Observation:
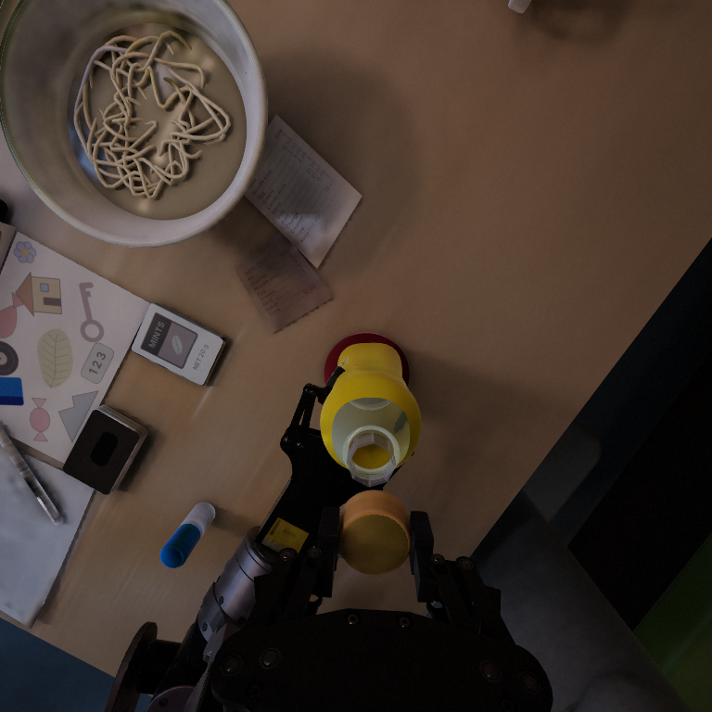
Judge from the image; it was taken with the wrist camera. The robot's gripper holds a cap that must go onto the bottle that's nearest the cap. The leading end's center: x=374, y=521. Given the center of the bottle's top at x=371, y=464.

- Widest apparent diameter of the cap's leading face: 69 px
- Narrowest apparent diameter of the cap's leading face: 62 px
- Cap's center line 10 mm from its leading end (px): x=374, y=535
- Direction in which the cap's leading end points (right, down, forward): [0.03, -0.19, 0.98]
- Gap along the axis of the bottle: 31.4 mm
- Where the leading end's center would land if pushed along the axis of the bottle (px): x=373, y=486
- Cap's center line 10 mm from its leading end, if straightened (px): x=374, y=534
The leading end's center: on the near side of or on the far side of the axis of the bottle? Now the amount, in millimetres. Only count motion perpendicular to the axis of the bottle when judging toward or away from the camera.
12.7 mm to the far side
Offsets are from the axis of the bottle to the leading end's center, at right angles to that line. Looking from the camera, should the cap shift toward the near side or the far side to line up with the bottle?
Near side
